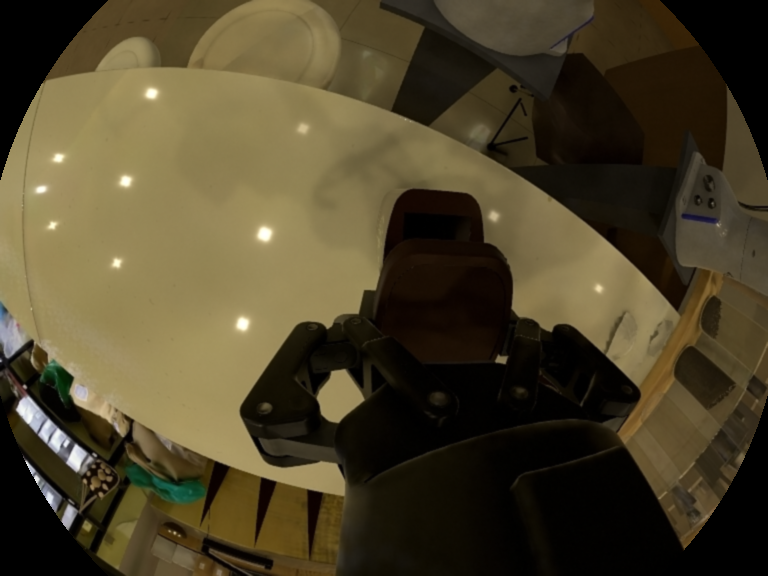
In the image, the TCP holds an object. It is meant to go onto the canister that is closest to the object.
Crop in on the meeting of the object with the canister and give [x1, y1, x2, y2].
[250, 80, 600, 430]
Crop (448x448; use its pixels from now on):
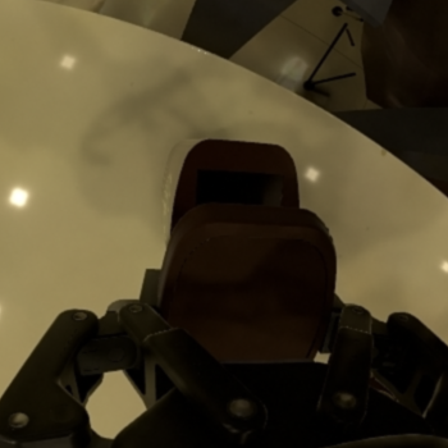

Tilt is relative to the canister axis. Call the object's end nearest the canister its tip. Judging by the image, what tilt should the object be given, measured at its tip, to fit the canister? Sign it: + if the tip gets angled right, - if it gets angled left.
-5.4°

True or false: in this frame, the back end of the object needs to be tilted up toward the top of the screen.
True

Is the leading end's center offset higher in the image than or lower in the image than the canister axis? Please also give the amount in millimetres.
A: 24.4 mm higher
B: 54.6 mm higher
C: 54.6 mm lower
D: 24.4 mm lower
D

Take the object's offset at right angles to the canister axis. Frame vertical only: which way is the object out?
Toward the bottom
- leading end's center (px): (241,316)
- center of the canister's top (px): (236,236)
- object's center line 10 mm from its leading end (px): (244,331)
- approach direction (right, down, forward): [-0.07, -0.35, 0.94]
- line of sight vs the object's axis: 39.3°
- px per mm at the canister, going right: 2.0
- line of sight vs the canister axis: 21.4°
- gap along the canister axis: 35.0 mm
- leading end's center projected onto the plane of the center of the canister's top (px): (223,283)
